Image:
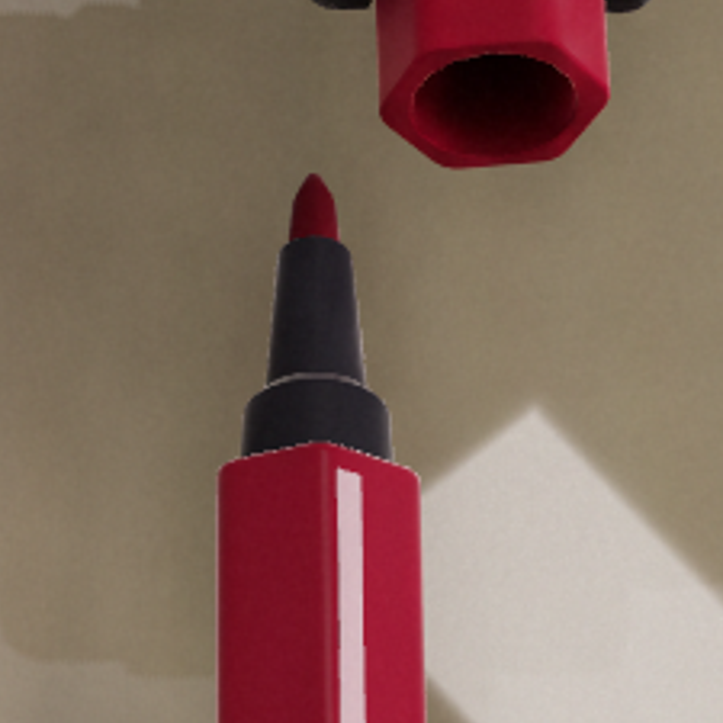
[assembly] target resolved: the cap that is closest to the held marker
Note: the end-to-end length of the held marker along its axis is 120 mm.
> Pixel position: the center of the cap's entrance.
(494, 108)

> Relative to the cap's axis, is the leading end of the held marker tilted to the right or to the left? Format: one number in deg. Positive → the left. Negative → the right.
-1

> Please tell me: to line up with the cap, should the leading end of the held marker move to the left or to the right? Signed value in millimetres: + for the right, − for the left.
9.3

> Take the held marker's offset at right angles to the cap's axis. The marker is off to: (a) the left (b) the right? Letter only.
a

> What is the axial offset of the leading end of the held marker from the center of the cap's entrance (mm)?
1.4

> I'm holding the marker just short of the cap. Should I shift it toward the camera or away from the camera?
I should shift it toward the camera.

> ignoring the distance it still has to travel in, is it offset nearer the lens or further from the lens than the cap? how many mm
further from the lens, 2.9 mm

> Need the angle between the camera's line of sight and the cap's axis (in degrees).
55

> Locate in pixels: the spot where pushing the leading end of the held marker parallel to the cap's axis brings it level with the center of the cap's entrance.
(312, 149)

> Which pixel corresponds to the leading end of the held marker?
(313, 174)

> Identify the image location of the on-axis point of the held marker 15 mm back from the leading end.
(316, 443)
